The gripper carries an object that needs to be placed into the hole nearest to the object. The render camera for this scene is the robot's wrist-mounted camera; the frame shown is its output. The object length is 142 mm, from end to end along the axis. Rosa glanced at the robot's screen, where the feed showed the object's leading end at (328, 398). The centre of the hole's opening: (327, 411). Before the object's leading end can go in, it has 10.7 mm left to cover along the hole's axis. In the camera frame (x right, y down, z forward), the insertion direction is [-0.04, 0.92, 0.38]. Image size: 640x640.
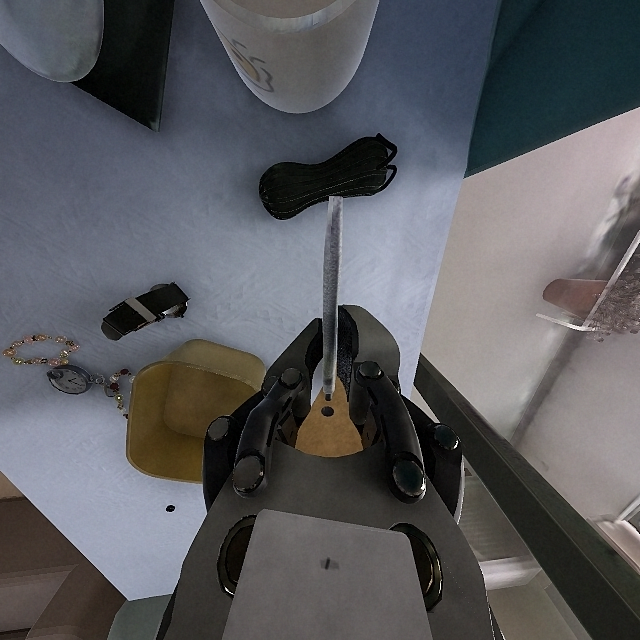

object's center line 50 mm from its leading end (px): (330, 351)
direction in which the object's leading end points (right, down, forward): [0.00, 0.85, 0.52]
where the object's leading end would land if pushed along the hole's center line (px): (327, 407)
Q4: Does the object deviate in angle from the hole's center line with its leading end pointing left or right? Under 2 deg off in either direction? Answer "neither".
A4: neither
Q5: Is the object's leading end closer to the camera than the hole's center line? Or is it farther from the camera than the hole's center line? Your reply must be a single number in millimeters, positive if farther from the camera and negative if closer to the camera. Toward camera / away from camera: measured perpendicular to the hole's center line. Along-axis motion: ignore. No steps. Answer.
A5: 3.8
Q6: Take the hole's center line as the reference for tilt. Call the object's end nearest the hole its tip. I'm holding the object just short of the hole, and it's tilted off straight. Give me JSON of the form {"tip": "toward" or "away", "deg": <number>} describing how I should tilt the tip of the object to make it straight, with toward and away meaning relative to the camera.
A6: {"tip": "toward", "deg": 9}
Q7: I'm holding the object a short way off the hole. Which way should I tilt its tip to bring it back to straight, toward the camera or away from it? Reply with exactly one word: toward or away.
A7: toward
